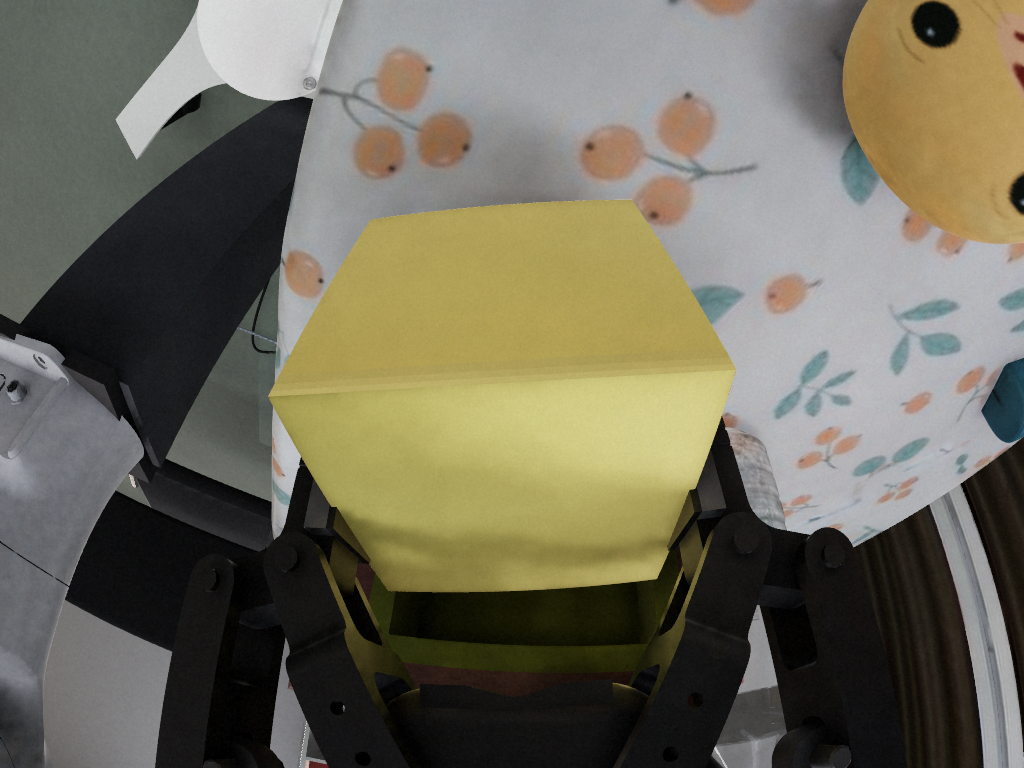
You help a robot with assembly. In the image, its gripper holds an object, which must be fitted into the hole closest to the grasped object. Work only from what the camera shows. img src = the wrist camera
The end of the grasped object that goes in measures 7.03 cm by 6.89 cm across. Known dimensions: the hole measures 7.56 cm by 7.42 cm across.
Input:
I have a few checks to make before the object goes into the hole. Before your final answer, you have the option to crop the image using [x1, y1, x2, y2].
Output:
[270, 208, 830, 768]
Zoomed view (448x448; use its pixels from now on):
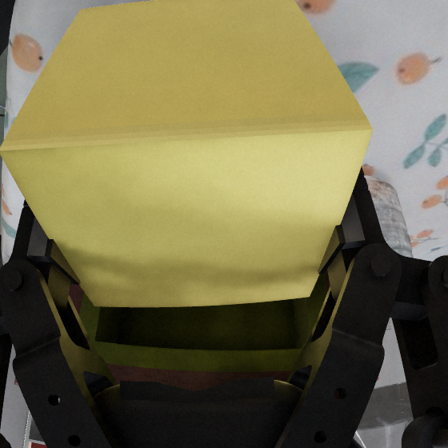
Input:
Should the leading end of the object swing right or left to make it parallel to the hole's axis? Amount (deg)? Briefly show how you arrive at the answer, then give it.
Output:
Leading end at [198, 220]
50 mm back along its center line: [187, 113]
If it were straight, that would be at [185, 127]
The difference has a component of 3.6 px right
At about 3.69 px/mm, that's 3.6 / 3.69 = 1.0 mm
Its rear end leans asin(1.0 / 50) = 1° that way, so its leading end points left
=> 1° right
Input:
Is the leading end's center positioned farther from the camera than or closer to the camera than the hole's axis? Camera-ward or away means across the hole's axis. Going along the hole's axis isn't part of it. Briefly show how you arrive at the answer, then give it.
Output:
Leading end at [198, 220], hole at [204, 254]
Gap along the axis ≈ 10.6 mm
Pushed straight in, it lands at [200, 233]
Its miss has a component of 21.2 px farther from the camera
Scale that way ≈ 2.28 px/mm
Offset = 21.2 / 2.28 = 9.3 mm
=> Farther
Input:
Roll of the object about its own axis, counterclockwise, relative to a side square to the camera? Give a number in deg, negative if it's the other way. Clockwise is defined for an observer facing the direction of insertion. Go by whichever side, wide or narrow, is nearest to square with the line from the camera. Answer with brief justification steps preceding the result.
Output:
Across its leading end, its midline runs from [107, 224] to [291, 214]
Square to the camera, that would run from [106, 229] to [290, 209]
So it's rolled about 4° clockwise
=> -4
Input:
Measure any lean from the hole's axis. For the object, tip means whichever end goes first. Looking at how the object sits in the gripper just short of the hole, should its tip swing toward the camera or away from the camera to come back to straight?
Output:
Its tip should swing 6° away from the camera.
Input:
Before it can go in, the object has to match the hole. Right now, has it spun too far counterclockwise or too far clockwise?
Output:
counterclockwise
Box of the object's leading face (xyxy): [95, 151, 309, 306]
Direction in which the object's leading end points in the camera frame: [0.07, 0.74, 0.66]
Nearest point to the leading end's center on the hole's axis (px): [203, 242]
